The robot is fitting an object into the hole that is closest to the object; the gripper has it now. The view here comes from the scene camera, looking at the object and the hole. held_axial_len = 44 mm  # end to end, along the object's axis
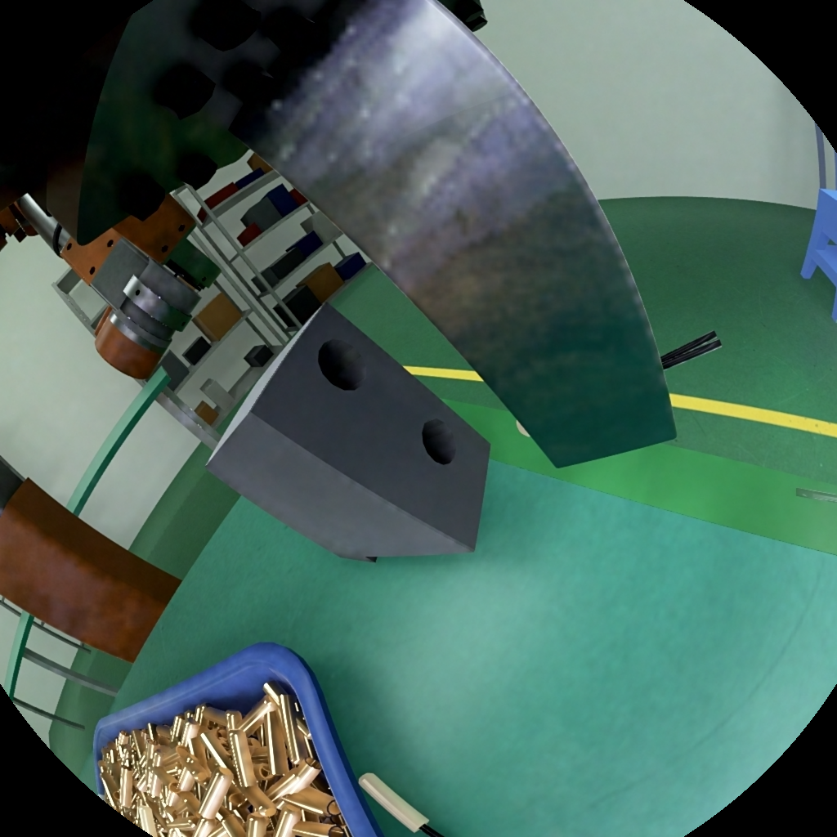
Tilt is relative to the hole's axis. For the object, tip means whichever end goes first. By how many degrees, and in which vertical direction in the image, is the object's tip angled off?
3° down
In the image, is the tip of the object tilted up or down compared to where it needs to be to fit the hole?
down
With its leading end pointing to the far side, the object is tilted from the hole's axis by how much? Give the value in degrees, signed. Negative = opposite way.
3
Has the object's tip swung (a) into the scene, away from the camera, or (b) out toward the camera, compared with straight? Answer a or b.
a
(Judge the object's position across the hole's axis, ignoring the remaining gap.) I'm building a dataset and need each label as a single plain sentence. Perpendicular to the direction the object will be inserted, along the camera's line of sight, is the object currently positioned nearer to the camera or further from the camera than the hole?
It is positioned further from the camera.
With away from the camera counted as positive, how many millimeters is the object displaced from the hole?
3.1 mm
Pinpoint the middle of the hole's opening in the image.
(439, 441)
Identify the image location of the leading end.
(521, 426)
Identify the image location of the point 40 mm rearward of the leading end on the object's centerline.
(700, 343)
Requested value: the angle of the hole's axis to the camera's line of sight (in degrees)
51°
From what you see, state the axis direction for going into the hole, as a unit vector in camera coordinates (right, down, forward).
[-0.68, 0.31, 0.66]
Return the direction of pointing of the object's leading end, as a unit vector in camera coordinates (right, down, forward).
[-0.63, 0.35, 0.70]
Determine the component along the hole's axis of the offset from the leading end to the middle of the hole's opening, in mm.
20.1 mm
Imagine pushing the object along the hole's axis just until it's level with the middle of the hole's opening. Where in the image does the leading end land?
(451, 450)
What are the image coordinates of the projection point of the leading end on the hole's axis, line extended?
(510, 414)
